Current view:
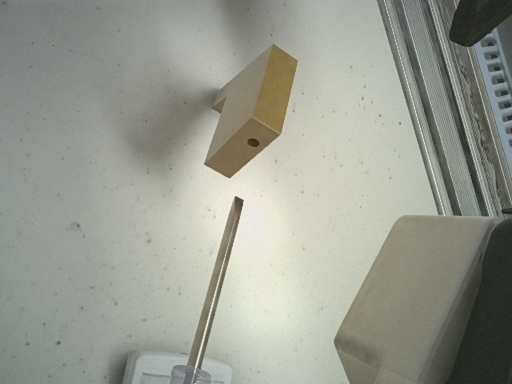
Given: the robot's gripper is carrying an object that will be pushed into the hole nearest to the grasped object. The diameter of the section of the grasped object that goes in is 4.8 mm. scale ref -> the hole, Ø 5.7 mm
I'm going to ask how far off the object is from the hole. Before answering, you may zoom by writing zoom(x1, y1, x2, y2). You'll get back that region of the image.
zoom(140, 100, 340, 300)
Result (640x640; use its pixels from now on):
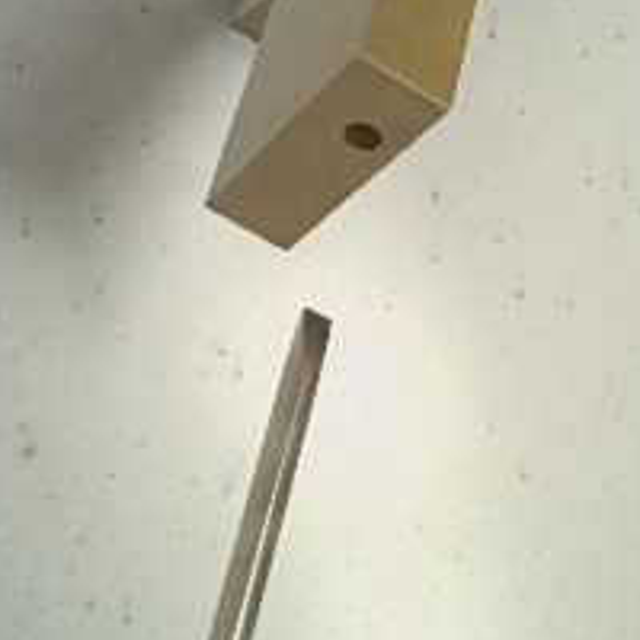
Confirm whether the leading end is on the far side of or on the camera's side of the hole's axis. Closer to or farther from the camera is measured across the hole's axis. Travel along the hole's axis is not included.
Far side
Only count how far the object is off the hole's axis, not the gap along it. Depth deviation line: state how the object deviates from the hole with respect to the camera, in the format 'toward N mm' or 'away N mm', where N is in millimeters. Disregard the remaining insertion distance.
away 1 mm
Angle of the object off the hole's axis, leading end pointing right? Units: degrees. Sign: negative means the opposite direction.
0
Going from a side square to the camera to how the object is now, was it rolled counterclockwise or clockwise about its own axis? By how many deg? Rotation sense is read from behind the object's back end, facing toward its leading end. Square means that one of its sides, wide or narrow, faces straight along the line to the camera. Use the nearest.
Unclear from this view: somewhere between 52° clockwise and 19° clockwise. A closer look or another angle would help.
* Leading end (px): (317, 314)
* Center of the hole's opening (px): (362, 136)
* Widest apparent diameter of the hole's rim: 40 px
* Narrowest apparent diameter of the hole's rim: 26 px
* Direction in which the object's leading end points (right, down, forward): [0.20, -0.80, 0.57]
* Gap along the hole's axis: 30 mm
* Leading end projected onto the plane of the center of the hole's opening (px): (363, 144)
